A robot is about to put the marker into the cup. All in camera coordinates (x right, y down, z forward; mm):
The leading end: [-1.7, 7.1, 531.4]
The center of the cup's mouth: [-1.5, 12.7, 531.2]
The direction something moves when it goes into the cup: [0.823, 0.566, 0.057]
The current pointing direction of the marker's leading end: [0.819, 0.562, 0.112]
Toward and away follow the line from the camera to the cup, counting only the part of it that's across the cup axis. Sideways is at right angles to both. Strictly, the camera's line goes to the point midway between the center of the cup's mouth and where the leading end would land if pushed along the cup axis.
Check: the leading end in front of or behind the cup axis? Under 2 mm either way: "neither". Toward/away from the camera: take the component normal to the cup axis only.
neither

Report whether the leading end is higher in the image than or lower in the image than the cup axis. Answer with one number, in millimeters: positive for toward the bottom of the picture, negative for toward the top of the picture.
-4

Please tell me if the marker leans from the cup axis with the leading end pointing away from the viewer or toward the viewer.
Away
